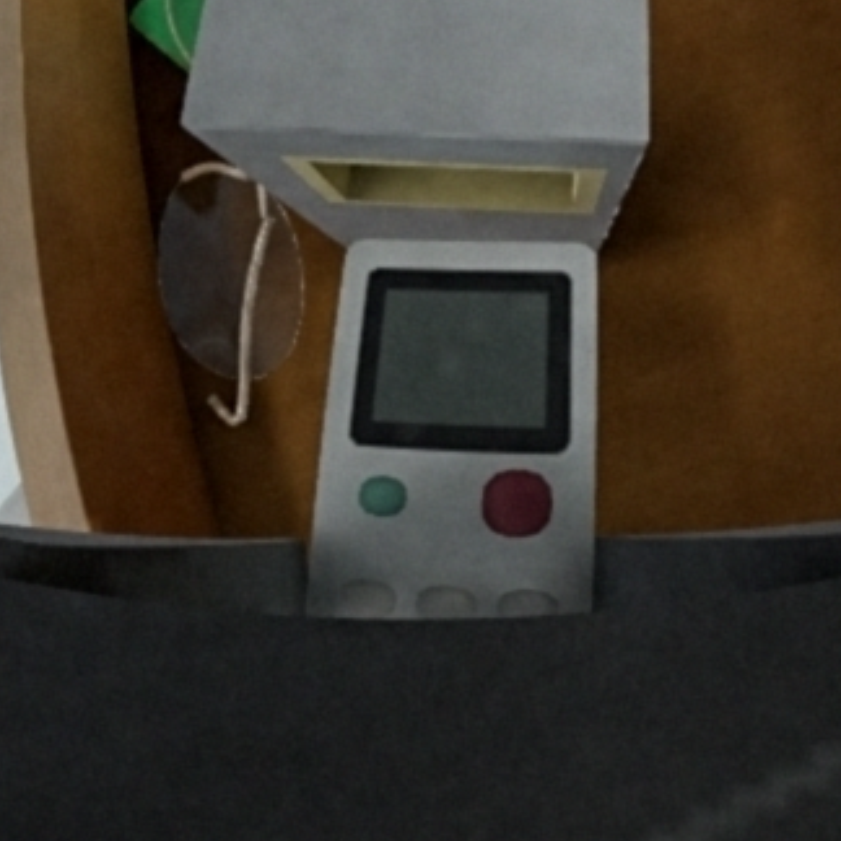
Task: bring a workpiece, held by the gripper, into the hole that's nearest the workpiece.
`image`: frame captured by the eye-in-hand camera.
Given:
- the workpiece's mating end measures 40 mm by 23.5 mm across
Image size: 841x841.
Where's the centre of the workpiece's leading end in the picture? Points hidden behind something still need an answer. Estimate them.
[476, 272]
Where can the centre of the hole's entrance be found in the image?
[449, 188]
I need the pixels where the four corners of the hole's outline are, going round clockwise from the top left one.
[306, 161], [579, 172], [572, 210], [346, 200]
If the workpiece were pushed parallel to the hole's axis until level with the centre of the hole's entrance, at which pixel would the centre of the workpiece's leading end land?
[481, 190]
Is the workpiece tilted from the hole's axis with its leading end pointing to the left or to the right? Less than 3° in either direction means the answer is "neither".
neither
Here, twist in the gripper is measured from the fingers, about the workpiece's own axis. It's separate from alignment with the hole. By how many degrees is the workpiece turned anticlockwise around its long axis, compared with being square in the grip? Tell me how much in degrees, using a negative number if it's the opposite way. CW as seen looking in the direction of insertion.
+7
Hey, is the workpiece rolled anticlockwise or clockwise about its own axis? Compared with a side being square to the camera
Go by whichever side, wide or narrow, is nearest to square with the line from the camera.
anticlockwise
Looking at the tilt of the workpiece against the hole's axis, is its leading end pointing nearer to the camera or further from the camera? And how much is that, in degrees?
17° further
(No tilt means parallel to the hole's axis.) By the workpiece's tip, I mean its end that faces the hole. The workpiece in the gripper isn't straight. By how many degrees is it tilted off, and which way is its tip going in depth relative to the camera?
17°, tip away from the camera
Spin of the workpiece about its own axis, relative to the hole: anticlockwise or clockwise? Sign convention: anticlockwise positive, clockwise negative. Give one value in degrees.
+1
